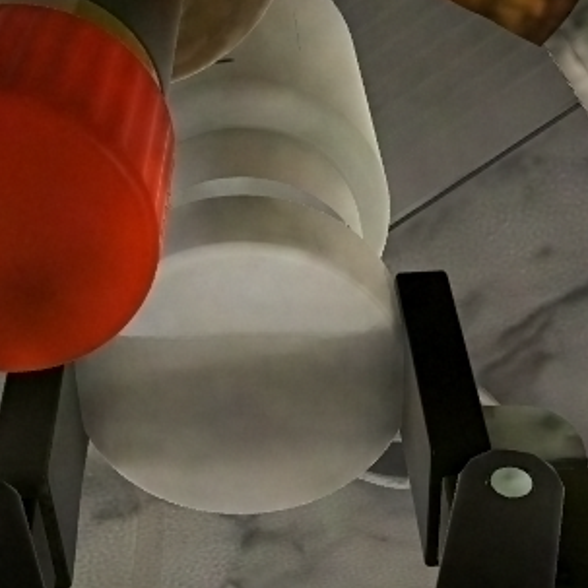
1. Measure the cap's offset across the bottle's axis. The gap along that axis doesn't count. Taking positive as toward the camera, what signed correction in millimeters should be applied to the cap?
-3.3 mm
